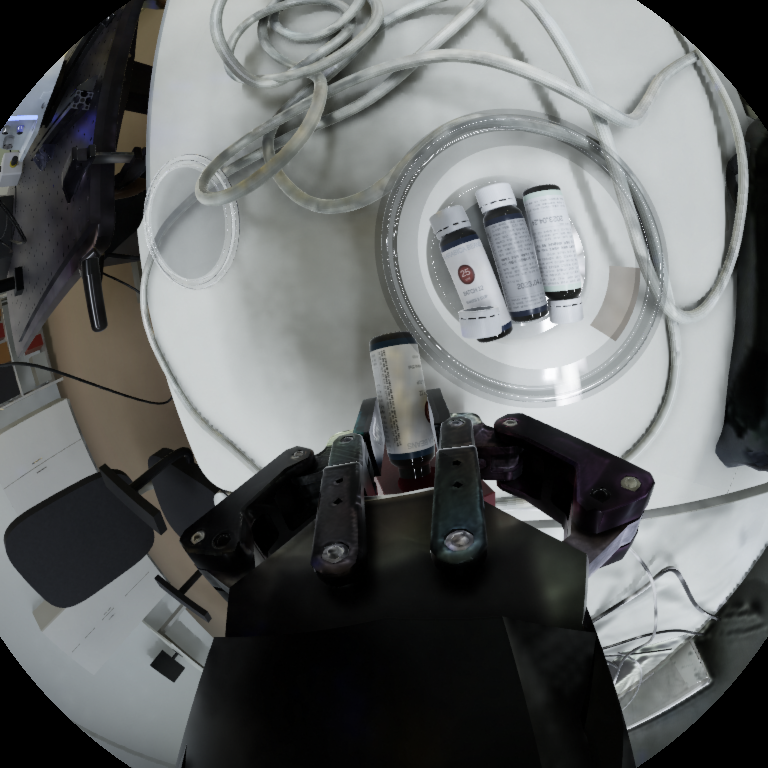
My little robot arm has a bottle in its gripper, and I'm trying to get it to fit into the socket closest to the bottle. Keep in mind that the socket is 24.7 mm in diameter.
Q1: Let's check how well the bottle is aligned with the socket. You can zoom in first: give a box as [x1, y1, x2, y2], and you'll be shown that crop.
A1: [280, 300, 550, 570]
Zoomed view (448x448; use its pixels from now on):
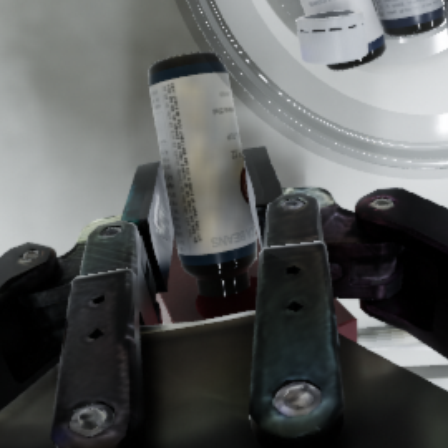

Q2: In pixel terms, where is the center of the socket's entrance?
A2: (234, 298)

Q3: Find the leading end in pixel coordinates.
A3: (224, 288)

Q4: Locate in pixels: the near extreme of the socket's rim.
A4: (239, 322)

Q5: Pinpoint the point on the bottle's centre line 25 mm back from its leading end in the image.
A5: (211, 208)

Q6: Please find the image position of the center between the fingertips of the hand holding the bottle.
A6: (207, 184)

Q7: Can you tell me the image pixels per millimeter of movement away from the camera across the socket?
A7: 1.9

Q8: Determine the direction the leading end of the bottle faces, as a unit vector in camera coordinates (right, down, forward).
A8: [0.17, 0.98, -0.03]

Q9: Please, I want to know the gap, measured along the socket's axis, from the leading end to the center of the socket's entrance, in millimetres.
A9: 5 mm

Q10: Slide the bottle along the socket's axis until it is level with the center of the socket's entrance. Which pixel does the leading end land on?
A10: (226, 300)

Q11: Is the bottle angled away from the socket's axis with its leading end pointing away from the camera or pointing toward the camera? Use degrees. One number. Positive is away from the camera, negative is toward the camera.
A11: -20

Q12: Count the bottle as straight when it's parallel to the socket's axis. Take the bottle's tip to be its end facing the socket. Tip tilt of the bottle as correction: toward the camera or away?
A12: As correction, the tip should be tilted 20° away from the camera.
